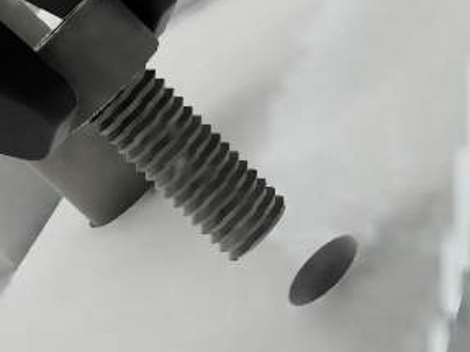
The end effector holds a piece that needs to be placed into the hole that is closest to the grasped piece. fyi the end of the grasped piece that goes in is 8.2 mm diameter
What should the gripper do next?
Swing the piece's back end 7.9° toward the viewer, pivoting on its leading end. Shift the piece 1.7 mm toward the top of the picture and 1.4 mm toward the viewer. Then guide it straight in.

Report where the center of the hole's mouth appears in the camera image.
(322, 269)

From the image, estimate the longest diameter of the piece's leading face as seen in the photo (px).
83 px

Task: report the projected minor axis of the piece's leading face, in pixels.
18 px

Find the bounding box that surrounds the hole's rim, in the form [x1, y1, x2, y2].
[289, 234, 356, 304]

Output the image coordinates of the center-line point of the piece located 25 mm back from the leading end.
(78, 54)

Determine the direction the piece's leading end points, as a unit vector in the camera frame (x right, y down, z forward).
[0.68, 0.71, 0.20]

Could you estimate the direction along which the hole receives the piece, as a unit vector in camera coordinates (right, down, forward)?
[0.64, 0.69, 0.34]

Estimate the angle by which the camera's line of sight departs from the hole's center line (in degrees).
66.2°

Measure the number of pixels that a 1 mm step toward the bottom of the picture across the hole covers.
10.0

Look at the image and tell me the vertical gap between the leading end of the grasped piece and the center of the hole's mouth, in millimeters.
7.2 mm

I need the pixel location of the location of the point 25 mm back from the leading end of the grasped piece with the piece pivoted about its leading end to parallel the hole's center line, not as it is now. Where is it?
(81, 58)

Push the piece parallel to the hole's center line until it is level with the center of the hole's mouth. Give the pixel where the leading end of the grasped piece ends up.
(306, 277)
